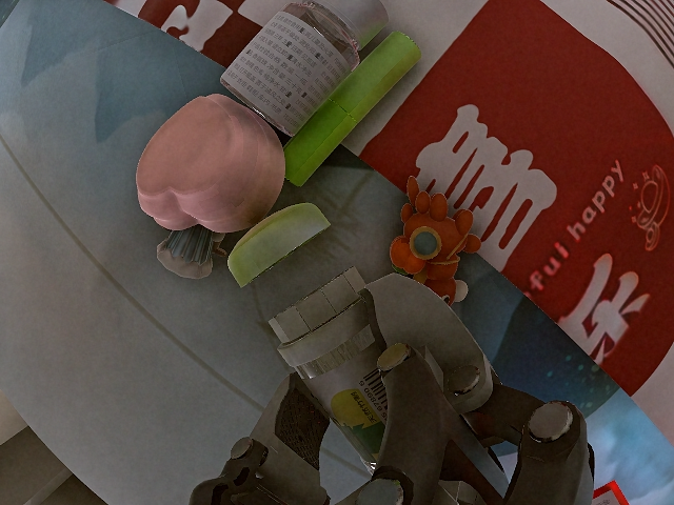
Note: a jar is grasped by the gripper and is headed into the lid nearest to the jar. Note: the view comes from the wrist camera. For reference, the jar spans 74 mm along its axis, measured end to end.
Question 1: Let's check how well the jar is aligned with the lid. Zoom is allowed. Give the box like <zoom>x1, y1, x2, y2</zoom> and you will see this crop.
<zoom>150, 160, 470, 480</zoom>
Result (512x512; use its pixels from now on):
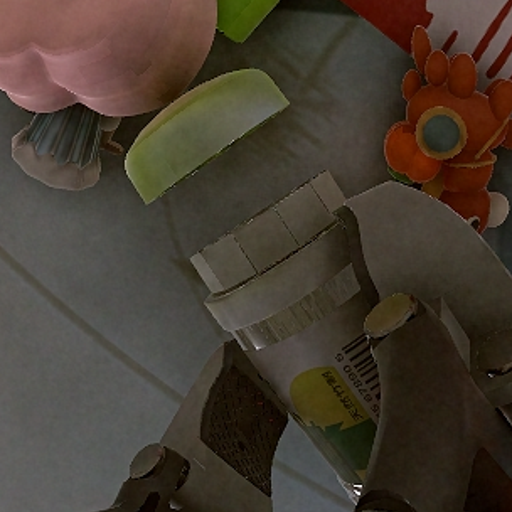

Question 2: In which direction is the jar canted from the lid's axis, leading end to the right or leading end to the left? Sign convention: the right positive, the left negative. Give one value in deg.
+2

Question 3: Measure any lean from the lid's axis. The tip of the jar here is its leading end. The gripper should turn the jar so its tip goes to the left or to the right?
So the tip goes to the left.

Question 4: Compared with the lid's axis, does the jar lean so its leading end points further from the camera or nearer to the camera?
Further

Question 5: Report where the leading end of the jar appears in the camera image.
[258, 213]

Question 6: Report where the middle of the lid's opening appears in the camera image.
[218, 154]

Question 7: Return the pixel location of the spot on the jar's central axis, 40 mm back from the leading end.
[354, 355]

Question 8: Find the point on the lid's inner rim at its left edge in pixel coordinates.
[154, 199]

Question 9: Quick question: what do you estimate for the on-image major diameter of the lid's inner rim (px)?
156 px

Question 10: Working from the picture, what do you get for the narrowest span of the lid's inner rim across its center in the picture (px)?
3 px

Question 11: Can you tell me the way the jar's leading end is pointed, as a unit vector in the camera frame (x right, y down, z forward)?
[-0.55, -0.84, 0.04]

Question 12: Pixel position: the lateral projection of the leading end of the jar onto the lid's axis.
[256, 208]

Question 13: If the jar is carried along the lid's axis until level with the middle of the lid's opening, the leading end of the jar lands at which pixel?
[216, 153]
